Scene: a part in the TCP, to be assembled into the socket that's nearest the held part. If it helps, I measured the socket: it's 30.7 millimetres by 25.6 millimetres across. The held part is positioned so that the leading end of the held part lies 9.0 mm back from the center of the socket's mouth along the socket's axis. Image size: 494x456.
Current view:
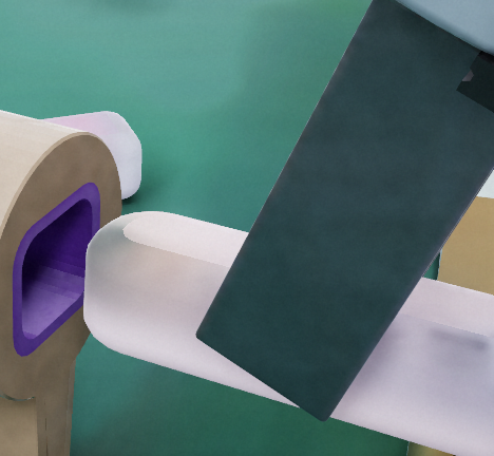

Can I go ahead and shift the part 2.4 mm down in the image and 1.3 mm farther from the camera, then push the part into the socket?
No. Twist the part 4 degrees counterclockwise, as seen from its rear end. Then make that move, and push it straight in.
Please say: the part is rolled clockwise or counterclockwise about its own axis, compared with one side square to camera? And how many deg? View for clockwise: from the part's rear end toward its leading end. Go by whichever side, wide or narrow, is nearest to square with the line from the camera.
29 degrees counterclockwise
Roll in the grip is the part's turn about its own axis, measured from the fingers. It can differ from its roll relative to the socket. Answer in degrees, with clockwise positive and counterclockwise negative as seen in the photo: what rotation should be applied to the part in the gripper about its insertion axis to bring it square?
-4°
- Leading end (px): (94, 267)
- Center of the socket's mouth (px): (58, 268)
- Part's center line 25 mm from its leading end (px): (200, 296)
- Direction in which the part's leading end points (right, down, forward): [-0.88, -0.24, 0.41]
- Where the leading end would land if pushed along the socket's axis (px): (58, 256)
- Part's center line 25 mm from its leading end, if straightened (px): (199, 298)
